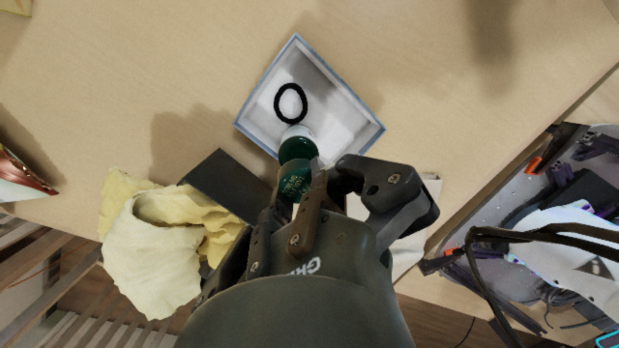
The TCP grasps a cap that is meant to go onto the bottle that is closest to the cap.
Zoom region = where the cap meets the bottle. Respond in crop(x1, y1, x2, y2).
crop(250, 120, 350, 220)
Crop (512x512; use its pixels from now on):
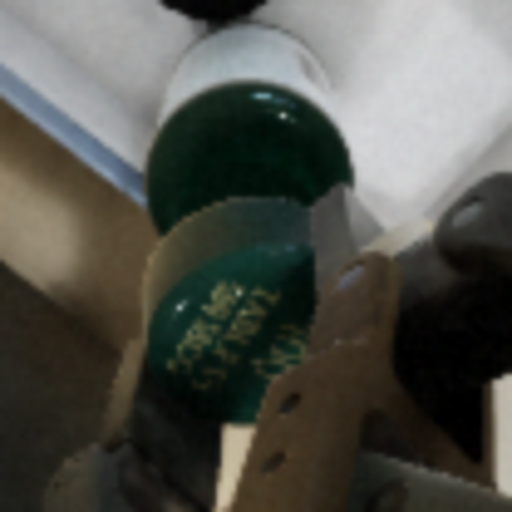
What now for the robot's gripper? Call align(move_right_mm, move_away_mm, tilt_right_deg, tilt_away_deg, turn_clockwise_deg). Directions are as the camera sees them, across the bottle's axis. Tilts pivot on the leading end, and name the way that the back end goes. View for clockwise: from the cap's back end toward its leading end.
align(-0.1, 1.9, -9, -11, 0)
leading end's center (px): (249, 286)
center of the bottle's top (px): (249, 230)
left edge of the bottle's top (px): (176, 229)
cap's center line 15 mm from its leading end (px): (262, 337)
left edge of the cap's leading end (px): (141, 295)
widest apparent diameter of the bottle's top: 145 px
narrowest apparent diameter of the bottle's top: 132 px
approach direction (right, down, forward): [-0.05, -0.43, 0.90]
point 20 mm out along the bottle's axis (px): (248, 269)
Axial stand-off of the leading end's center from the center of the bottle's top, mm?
Unclear at this size: roughly 27 to 49 mm. A closer look would help.
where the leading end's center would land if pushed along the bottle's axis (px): (249, 222)
